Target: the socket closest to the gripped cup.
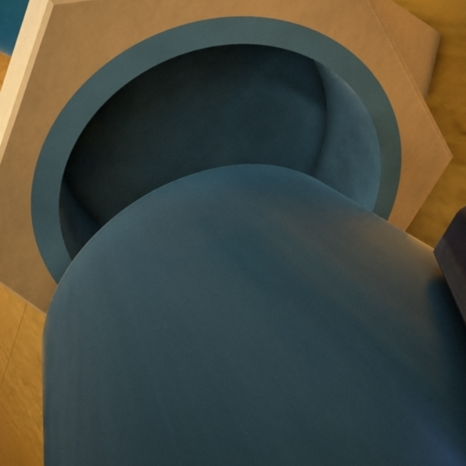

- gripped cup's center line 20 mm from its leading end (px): x=267, y=395
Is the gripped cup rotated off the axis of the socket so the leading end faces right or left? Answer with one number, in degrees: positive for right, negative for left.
-9
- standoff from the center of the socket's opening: 24 mm
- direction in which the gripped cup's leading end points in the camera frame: [-0.44, -0.48, 0.76]
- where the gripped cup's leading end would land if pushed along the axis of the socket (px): x=187, y=228
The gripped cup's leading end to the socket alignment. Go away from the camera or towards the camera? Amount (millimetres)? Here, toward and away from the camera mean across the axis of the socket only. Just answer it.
1 mm towards
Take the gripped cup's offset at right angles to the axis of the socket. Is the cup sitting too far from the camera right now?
Yes
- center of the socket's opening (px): x=231, y=204
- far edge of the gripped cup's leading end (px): x=255, y=399
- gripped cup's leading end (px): x=214, y=308
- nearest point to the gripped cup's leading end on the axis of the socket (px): x=267, y=279
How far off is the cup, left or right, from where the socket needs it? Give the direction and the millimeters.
10 mm left
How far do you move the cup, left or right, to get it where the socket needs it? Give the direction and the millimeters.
10 mm right
